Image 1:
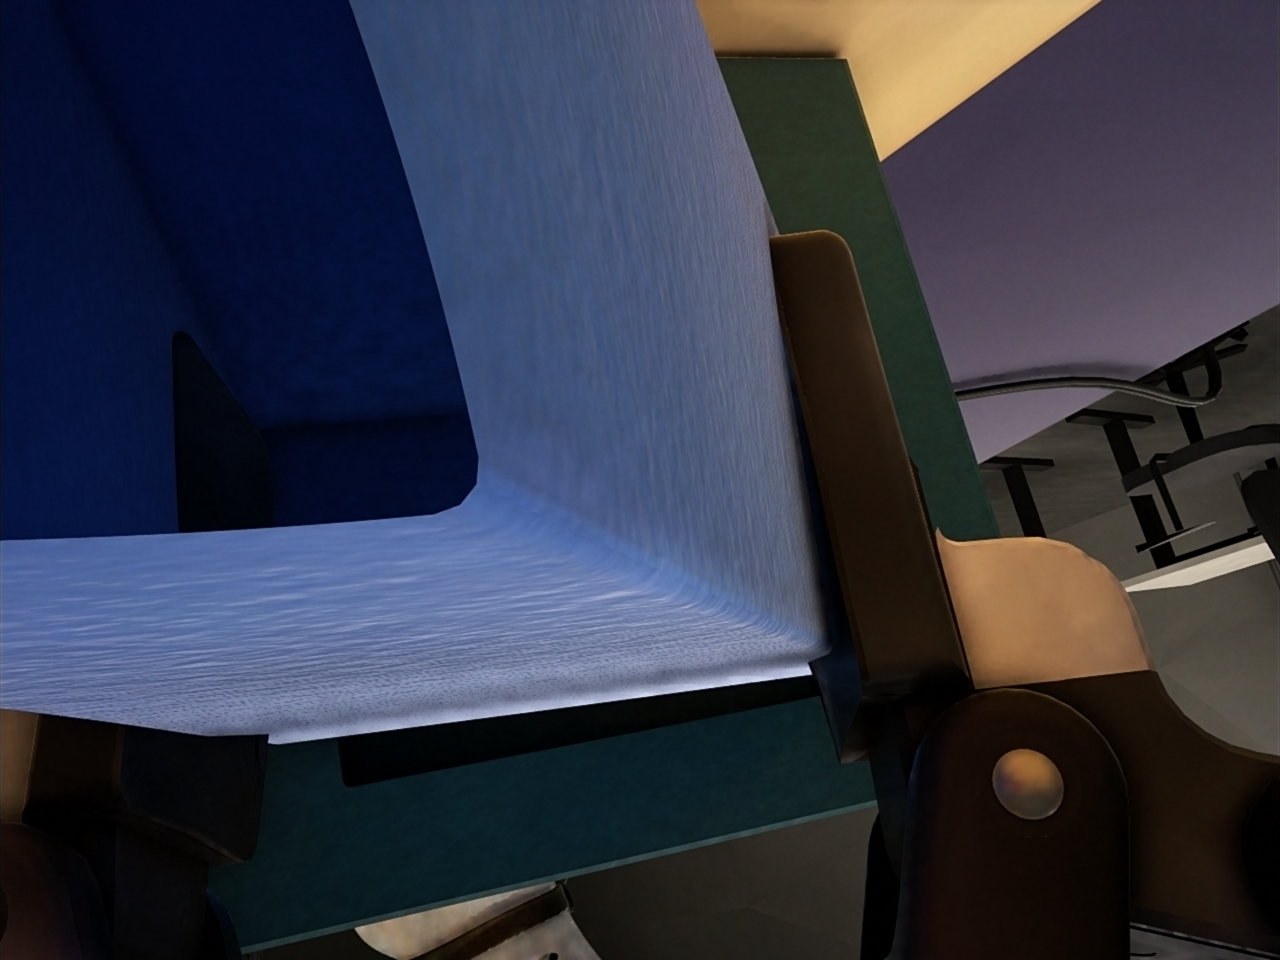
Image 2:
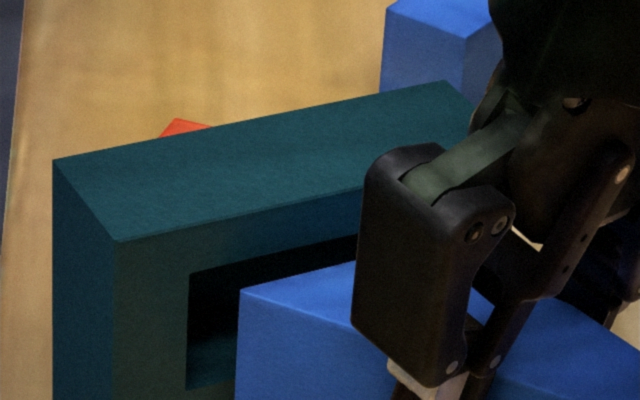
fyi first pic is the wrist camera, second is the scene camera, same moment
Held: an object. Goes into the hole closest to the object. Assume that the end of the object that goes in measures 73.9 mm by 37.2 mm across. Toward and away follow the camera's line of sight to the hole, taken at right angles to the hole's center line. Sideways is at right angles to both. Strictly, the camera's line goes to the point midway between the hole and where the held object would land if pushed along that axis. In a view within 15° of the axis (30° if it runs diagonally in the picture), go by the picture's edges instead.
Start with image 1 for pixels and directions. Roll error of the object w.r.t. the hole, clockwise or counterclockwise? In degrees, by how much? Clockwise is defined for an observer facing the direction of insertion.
3° clockwise

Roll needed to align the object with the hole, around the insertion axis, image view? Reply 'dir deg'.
ccw 3

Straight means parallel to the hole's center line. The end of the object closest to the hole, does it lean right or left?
It leans right.

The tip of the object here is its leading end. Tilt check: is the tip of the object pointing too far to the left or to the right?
right

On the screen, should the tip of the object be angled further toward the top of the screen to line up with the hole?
No

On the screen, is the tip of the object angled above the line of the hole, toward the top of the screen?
Yes

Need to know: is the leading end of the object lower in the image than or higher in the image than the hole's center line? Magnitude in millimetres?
1 mm higher

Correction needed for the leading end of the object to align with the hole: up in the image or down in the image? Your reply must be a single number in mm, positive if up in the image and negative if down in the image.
-1
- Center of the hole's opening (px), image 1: (620, 579)
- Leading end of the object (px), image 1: (576, 551)
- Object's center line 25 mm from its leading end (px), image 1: (611, 507)
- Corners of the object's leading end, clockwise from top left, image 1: (251, 428), (831, 388), (881, 666), (271, 745)
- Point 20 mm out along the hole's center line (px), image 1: (665, 533)
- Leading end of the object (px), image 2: (350, 319)
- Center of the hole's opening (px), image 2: (312, 302)
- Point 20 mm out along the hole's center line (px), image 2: (347, 341)
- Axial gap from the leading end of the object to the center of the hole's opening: 8 mm
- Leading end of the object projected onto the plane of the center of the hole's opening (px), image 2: (336, 303)
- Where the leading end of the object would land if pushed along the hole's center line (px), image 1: (562, 569)
